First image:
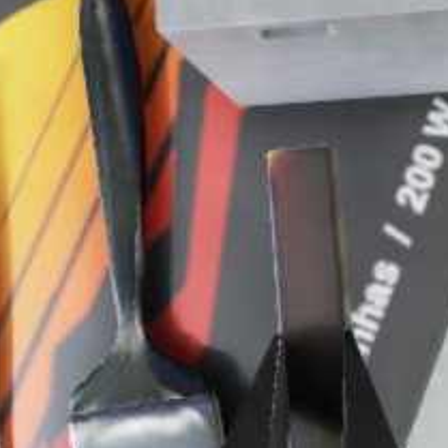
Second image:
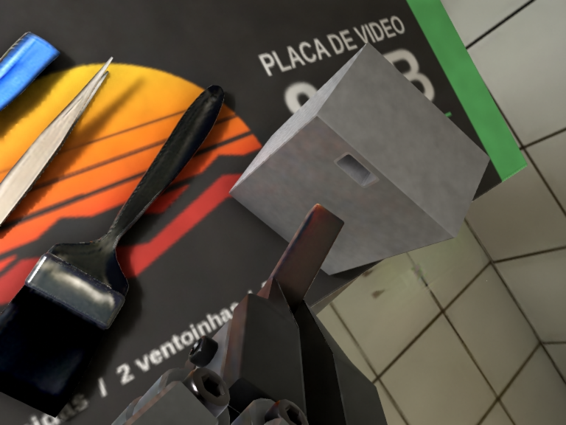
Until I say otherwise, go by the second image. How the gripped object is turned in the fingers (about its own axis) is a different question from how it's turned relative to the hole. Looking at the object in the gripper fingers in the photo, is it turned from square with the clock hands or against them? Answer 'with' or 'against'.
against
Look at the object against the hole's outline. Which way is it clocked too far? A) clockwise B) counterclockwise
B
